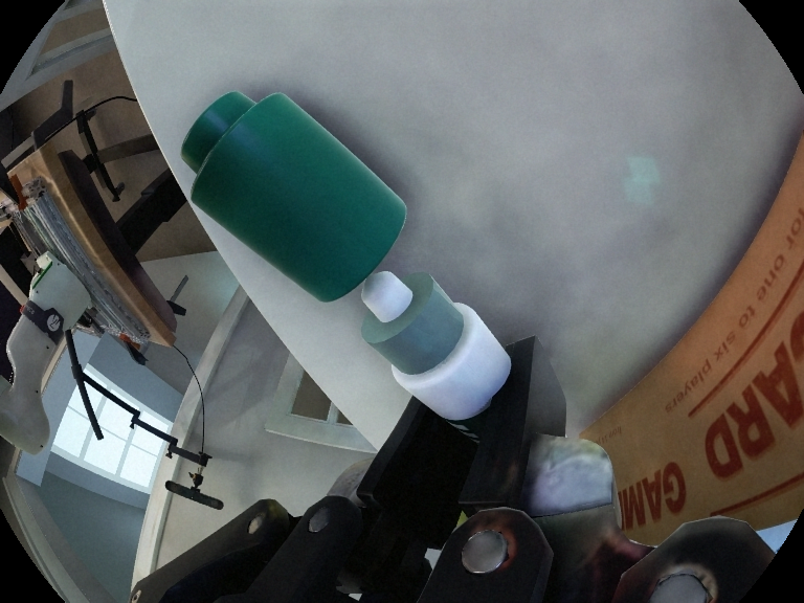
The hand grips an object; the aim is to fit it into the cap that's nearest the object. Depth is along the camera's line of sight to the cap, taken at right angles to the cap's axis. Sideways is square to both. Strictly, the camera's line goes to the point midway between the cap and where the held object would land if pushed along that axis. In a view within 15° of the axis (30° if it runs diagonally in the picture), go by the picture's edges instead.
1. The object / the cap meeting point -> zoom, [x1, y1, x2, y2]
[200, 150, 500, 450]
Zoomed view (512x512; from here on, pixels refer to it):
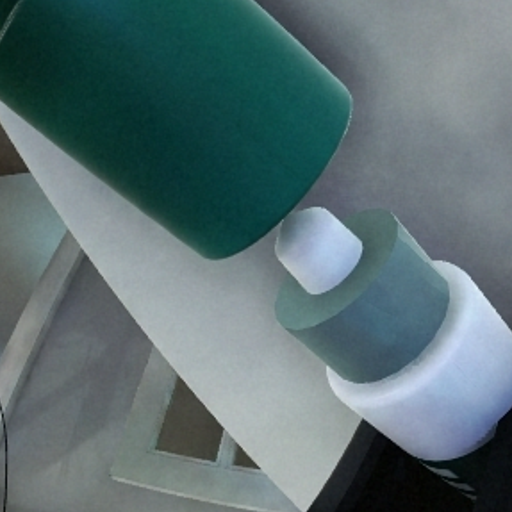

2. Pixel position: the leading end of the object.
(284, 215)

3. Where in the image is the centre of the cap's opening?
(272, 170)

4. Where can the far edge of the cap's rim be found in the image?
(249, 154)

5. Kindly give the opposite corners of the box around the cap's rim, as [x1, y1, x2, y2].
[207, 96, 348, 254]

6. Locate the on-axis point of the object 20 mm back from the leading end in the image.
(413, 347)

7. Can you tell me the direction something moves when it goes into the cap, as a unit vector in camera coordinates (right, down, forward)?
[-0.66, -0.54, -0.51]

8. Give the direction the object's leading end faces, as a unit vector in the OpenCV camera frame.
[-0.62, -0.65, -0.45]

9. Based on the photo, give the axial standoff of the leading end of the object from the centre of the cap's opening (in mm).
3 mm

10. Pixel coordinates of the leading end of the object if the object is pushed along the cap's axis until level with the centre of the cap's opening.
(256, 192)

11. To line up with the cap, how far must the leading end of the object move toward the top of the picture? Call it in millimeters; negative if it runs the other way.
2

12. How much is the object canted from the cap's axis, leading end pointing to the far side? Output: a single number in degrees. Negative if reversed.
4

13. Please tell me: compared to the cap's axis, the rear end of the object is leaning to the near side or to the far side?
near side

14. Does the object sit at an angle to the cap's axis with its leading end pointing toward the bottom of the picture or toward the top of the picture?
up

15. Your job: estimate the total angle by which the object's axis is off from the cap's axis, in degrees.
7°
